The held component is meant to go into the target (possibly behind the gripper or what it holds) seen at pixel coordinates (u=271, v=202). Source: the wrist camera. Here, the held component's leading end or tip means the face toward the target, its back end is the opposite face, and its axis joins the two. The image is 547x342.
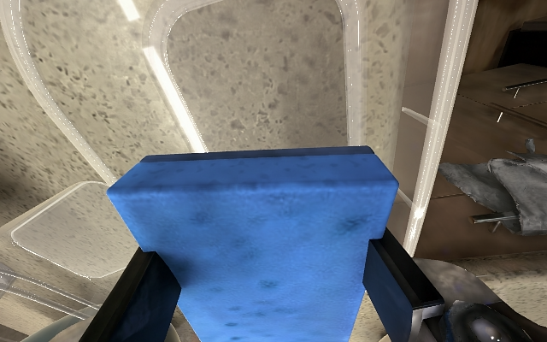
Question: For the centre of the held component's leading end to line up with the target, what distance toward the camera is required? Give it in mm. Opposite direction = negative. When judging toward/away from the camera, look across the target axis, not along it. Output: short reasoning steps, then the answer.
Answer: Leading end at [267, 256], target at [271, 202]
Gap along the axis ≈ 9.4 mm
Pushed straight in, it lands at [268, 239]
Its miss has a component of 36.2 px away from the camera
Scale that way ≈ 1.46 px/mm
Offset = 36.2 / 1.46 = 24.8 mm
Answer: 24.8

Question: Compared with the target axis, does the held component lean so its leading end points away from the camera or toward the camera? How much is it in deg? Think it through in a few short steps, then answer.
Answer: Leading end at [267, 256]
20 mm back along its center line: [264, 303]
If it were straight, that would be at [264, 304]
The difference has a component of 1.0 px toward the camera
At about 1.17 px/mm, that's 1.0 / 1.17 = 0.9 mm
Its back end leans asin(0.9 / 20) = 3° that way, so its leading end points away from the camera
Answer: Away, 3°

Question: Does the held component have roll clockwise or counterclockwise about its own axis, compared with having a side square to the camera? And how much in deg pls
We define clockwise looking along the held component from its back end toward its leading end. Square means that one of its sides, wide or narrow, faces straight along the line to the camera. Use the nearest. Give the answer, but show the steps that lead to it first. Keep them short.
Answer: Across its leading end, its midline runs from [191, 257] to [347, 255]
Square to the camera, that would run from [189, 251] to [345, 261]
So it's rolled about 7° counterclockwise
Answer: Counterclockwise, 7°

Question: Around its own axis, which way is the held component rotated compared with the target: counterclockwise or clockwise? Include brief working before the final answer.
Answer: Across its leading end, its midline runs from [191, 257] to [347, 255]
Matched to the target, that would run from [195, 264] to [348, 247]
So it's rolled about 10° clockwise
Answer: Clockwise

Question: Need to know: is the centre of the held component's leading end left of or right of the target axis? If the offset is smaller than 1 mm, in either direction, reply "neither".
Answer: neither
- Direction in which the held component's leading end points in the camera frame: [0.04, -0.54, 0.84]
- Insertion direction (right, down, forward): [0.03, -0.58, 0.82]
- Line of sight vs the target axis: 44°
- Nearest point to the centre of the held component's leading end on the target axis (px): [270, 219]
